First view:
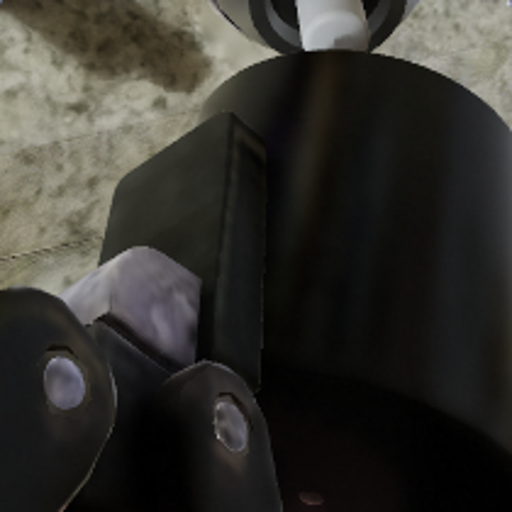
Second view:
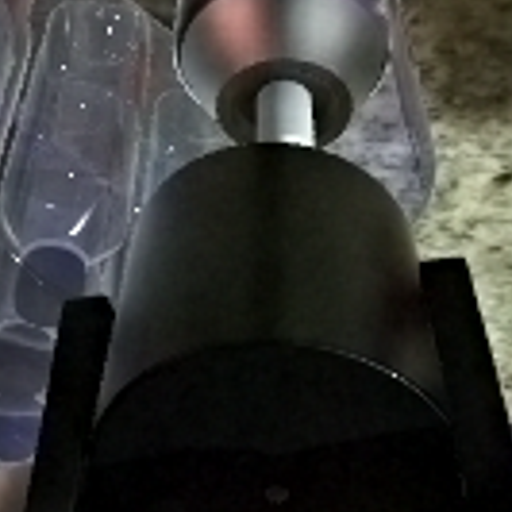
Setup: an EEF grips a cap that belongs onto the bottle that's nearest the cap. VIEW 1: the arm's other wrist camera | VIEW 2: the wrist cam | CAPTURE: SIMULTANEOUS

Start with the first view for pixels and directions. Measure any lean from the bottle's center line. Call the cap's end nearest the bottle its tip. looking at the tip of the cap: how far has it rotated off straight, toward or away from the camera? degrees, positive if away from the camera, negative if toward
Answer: -6°
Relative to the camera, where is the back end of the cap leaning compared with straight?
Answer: Away from the camera
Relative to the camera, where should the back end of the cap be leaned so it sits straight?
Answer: Toward the camera
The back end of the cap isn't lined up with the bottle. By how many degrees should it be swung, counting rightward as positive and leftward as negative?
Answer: +15°
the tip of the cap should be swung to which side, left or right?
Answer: left
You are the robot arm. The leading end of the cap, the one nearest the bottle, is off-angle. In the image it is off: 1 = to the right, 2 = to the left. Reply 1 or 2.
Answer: 1
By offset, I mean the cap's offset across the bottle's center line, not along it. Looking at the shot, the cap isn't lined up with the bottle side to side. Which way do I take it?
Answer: Right
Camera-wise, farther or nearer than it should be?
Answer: Farther
